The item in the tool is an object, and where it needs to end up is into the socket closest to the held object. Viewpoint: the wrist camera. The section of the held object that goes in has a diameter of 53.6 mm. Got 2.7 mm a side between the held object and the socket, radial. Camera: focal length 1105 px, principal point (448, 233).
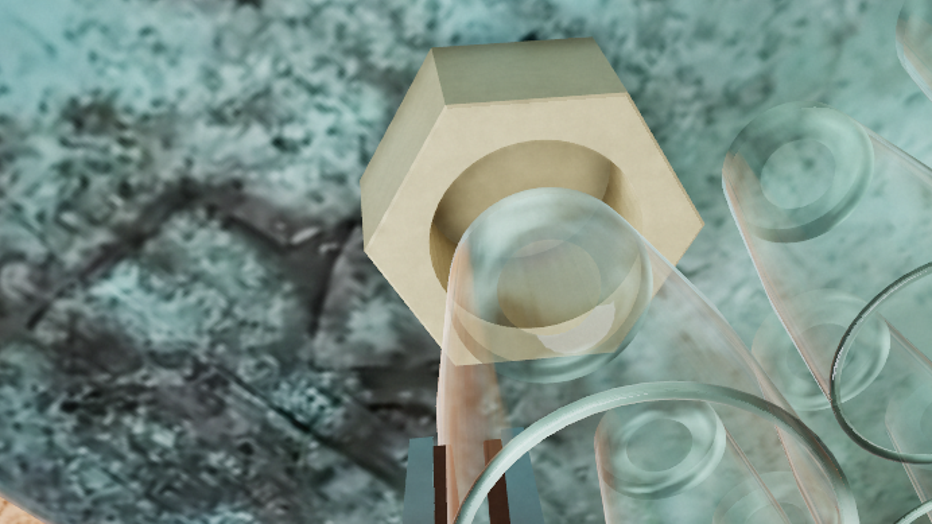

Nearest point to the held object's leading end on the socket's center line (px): (566, 326)
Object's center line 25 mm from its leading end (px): (563, 325)
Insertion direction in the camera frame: [-0.10, -0.49, 0.87]
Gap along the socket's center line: 43.1 mm
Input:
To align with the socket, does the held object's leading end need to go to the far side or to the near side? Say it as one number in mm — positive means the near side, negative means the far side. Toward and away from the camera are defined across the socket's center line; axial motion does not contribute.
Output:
-15.0
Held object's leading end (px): (545, 278)
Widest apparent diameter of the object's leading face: 195 px
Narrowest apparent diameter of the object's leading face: 176 px
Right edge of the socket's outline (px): (640, 203)
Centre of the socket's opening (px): (536, 238)
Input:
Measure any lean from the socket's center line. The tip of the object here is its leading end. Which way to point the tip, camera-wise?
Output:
Toward the camera.
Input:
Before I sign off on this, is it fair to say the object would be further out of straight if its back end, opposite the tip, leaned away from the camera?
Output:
No
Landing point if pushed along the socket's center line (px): (517, 194)
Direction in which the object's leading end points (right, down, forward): [-0.07, -0.36, 0.93]
